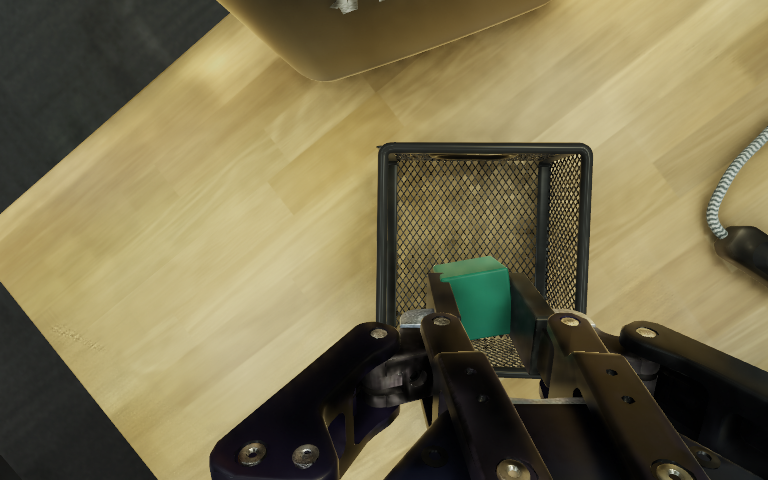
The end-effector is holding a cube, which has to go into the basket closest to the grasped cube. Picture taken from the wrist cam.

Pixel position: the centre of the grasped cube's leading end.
(465, 288)
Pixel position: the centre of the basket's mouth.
(480, 262)
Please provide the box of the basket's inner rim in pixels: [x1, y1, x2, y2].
[384, 151, 583, 371]
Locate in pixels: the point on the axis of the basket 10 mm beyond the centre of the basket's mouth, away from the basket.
(484, 264)
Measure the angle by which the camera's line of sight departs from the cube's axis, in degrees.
19
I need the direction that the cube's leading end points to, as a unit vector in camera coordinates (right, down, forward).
[0.01, -0.16, 0.99]
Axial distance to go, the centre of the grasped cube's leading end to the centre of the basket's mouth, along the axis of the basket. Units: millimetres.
Hard to tell when looking along the axis: about 8 to 30 mm. A side view would help.
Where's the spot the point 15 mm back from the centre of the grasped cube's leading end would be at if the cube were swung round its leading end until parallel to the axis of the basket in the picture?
(470, 295)
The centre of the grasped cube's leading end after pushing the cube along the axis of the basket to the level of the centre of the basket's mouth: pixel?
(460, 280)
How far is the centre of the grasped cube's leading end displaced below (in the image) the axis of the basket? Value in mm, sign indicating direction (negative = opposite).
9
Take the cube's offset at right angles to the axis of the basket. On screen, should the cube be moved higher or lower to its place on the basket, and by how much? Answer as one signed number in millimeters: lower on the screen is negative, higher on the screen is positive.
+9 mm
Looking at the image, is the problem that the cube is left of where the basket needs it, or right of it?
It's left of it.
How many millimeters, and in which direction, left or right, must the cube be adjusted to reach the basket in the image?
10 mm, right
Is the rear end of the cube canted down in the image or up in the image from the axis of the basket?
down
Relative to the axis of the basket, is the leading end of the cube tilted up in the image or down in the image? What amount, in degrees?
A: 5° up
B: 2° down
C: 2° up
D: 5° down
A
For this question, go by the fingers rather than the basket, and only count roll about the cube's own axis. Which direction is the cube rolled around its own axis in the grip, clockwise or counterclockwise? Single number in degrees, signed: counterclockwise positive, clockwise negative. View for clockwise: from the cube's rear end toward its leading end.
9
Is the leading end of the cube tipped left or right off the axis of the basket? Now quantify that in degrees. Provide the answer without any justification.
3° left
